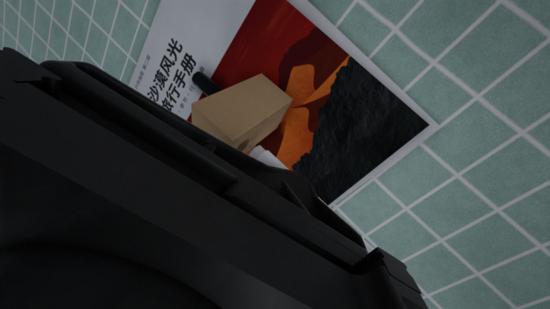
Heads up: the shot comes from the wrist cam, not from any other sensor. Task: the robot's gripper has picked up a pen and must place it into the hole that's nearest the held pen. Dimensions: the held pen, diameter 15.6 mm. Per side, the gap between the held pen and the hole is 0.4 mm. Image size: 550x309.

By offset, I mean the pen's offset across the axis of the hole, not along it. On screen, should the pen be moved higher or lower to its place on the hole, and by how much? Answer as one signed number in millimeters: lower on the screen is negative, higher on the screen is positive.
-4.6 mm

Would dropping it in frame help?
Yes

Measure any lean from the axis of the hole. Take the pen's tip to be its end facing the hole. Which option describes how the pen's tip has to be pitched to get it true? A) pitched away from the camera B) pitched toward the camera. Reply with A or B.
B

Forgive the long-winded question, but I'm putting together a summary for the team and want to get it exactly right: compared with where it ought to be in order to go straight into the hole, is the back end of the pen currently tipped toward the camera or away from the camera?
Toward

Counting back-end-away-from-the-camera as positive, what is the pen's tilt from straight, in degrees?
-6 degrees
